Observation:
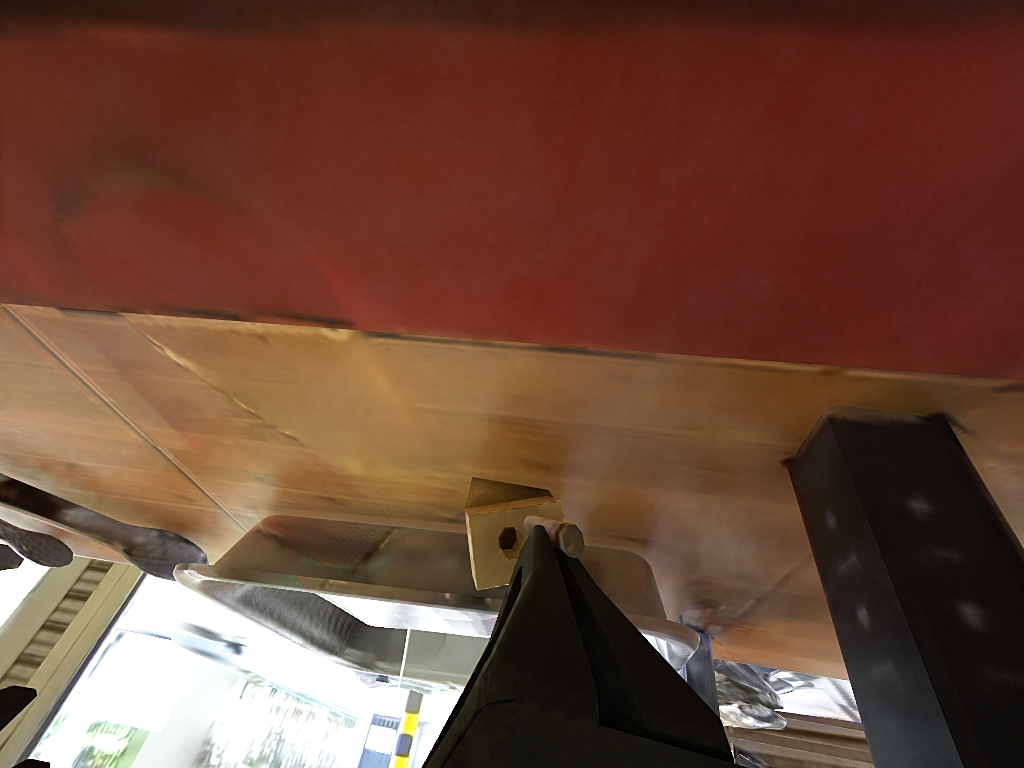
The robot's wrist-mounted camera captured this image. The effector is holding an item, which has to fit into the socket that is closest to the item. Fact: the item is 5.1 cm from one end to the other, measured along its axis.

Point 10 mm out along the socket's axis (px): [515, 547]
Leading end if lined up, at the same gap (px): [526, 560]
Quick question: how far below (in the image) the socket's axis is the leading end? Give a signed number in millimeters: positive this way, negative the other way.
-13
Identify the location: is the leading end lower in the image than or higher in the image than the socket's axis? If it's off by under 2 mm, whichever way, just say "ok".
Higher
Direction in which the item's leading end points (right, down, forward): [-0.22, 0.22, 0.95]
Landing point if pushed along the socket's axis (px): [515, 515]
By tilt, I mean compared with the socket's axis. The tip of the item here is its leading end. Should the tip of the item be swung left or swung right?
It should be swung right.
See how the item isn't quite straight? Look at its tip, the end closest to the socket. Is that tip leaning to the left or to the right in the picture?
Left
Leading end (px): [530, 527]
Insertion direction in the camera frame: [-0.16, 0.16, 0.97]
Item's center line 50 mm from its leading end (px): [574, 541]
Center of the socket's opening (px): [511, 543]
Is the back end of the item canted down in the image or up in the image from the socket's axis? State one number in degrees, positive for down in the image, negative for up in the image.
-4
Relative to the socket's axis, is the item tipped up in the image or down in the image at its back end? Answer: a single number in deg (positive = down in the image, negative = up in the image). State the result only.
-4
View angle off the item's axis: 15 degrees
